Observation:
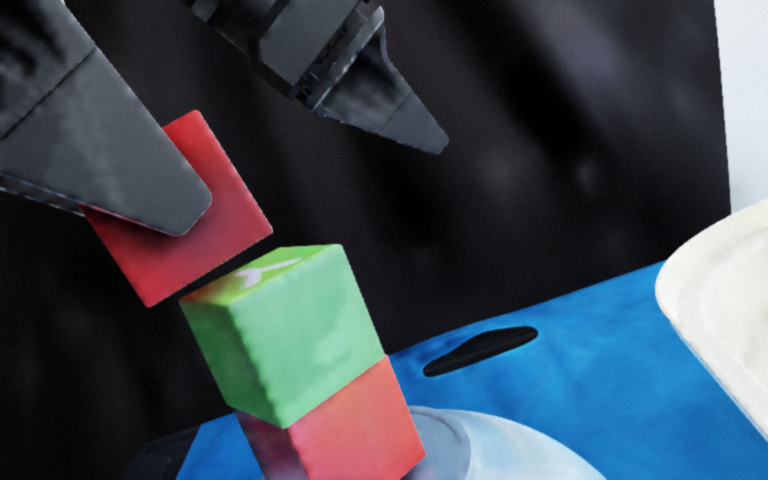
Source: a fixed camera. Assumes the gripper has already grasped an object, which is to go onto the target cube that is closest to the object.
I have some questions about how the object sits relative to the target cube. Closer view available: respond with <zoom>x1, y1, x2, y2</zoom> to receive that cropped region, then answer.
<zoom>20, 50, 400, 430</zoom>
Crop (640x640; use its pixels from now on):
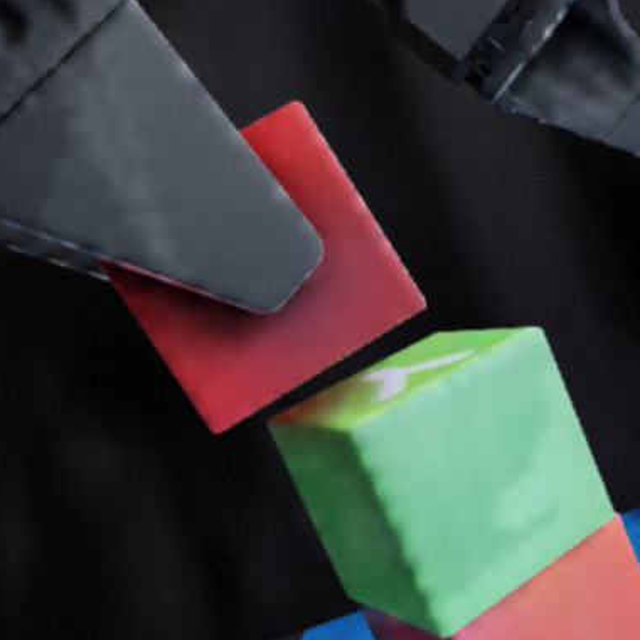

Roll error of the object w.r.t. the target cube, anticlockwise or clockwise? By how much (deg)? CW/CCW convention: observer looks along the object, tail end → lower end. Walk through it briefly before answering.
Across its lower end, its midline runs from (228, 425) to (421, 307)
Matched to the target cube, that would run from (230, 424) to (412, 311)
So it's rolled about 22° clockwise
Final answer: 22 deg clockwise

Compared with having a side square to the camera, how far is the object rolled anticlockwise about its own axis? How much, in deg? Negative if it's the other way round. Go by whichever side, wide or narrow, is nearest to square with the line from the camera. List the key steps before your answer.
Across its lower end, its midline runs from (228, 425) to (421, 307)
Square to the camera, that would run from (227, 425) to (420, 307)
So it's rolled about 2° clockwise
Final answer: -2

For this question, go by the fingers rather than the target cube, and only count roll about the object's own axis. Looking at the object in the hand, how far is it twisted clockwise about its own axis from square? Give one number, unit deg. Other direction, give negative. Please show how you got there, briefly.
Across its lower end, its midline runs from (228, 425) to (421, 307)
Square in the fingers, that would run from (227, 425) to (419, 307)
So it's rolled about 6° clockwise
Final answer: +6

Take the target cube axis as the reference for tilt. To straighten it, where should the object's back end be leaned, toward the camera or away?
It should be leaned toward the camera.

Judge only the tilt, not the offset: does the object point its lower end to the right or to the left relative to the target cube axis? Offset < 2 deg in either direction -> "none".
Right

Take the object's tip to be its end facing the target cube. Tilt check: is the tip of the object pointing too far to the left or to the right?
right

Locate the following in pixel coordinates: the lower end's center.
(326, 364)

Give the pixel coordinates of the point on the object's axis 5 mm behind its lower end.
(306, 333)

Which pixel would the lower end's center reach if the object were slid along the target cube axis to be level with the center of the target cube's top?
(340, 394)
